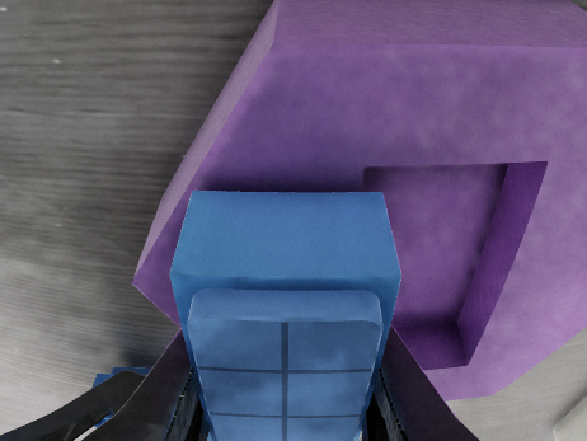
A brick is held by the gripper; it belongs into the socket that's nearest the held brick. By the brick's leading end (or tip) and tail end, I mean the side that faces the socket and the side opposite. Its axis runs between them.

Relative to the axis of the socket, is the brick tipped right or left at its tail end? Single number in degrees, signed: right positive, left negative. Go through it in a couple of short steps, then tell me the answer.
Leading end at (286, 312)
20 mm back along its center line: (284, 395)
If it were straight, that would be at (283, 396)
The difference has a component of 2.0 px right
At about 5.61 px/mm, that's 2.0 / 5.61 = 0.4 mm
Its tail end leans asin(0.4 / 20) = 1° that way, so its leading end points left
Final answer: +1
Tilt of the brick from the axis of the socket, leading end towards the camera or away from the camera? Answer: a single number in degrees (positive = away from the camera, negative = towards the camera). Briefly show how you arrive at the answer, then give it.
If it were straight, the brick would be seen about 53° from end-on
It's seen about 52° from end-on
Its tail end leans 53 - 52 = 1° towards the camera, so its leading end points away from the camera
Final answer: +1
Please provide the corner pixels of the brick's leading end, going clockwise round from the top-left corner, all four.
(191, 189), (383, 190), (350, 386), (222, 384)
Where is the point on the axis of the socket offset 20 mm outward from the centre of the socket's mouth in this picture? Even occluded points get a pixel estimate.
(447, 372)
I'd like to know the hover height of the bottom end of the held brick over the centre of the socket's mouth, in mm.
2.3
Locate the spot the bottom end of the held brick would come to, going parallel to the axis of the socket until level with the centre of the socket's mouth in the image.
(287, 303)
